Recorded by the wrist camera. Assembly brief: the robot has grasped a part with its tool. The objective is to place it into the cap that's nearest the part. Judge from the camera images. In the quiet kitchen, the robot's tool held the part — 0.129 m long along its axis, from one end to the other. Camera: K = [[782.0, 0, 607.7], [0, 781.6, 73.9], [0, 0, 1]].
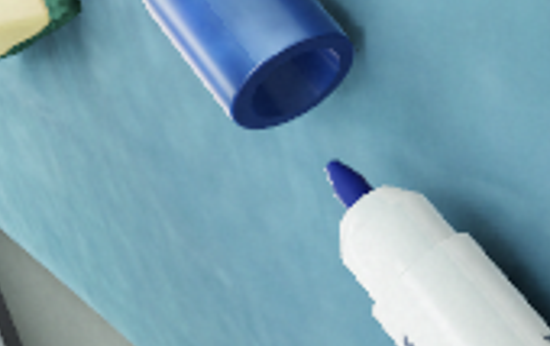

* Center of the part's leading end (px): (331, 164)
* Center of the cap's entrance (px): (297, 83)
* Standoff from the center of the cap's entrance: 0.0121 m
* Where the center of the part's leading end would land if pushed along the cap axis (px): (282, 102)
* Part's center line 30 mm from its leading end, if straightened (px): (466, 333)
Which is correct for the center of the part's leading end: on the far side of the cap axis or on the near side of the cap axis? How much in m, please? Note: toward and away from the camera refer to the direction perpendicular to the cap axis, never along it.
Far side, 0.0020 m
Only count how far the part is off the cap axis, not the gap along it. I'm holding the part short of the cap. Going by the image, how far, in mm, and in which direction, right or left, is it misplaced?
3.1 mm, left
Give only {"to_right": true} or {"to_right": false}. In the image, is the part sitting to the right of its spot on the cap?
{"to_right": false}
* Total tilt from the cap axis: 1.0 degrees
